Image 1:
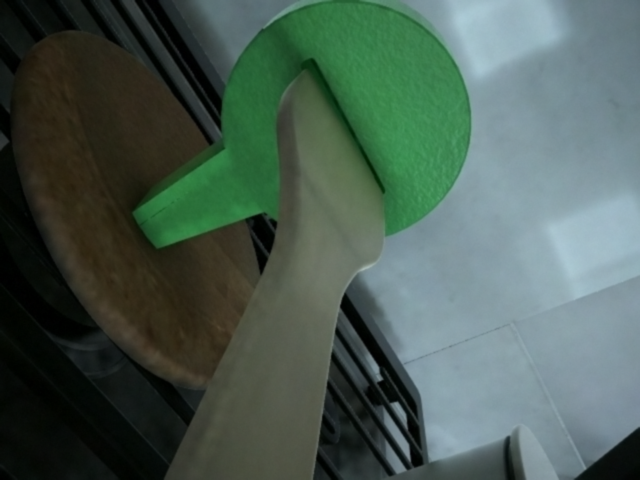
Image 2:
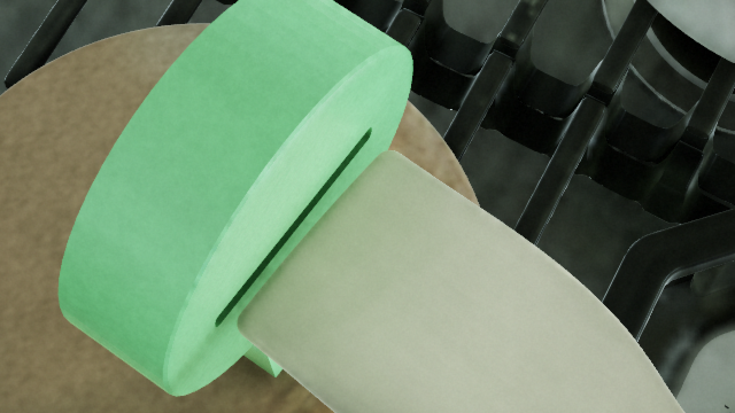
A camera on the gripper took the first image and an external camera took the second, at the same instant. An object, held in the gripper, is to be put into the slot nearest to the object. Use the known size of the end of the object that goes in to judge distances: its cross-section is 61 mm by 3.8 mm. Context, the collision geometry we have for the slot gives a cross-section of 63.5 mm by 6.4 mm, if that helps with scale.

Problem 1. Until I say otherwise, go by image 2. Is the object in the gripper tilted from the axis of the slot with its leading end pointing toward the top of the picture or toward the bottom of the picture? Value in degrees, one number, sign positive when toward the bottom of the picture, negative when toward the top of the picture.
-3
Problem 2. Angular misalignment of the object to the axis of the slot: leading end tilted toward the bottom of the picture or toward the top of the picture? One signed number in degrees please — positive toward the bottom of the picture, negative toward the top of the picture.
-3
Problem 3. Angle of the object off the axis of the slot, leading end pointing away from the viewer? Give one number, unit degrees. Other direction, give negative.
2
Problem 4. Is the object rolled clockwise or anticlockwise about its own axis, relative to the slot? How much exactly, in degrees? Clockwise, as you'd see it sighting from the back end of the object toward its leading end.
3 degrees anticlockwise
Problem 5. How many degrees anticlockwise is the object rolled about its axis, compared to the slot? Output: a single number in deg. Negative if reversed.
3
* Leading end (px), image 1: (344, 133)
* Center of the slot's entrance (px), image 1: (344, 130)
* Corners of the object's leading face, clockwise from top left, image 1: (305, 75), (311, 71), (381, 188), (375, 192)
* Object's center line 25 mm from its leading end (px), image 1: (339, 150)
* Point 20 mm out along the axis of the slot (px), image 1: (341, 146)
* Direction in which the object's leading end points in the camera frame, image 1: [0.10, -0.38, 0.92]
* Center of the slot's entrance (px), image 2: (295, 224)
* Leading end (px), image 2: (308, 231)
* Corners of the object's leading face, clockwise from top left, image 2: (378, 148), (378, 153), (235, 318), (234, 314)
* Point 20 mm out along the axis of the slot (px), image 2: (363, 270)
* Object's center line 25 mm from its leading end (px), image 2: (389, 293)
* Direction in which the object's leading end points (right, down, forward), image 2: [-0.78, -0.58, 0.23]
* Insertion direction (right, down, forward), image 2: [-0.81, -0.54, 0.20]
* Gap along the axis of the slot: 3.5 mm
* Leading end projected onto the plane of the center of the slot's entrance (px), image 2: (296, 223)
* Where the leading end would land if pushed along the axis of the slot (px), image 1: (344, 131)
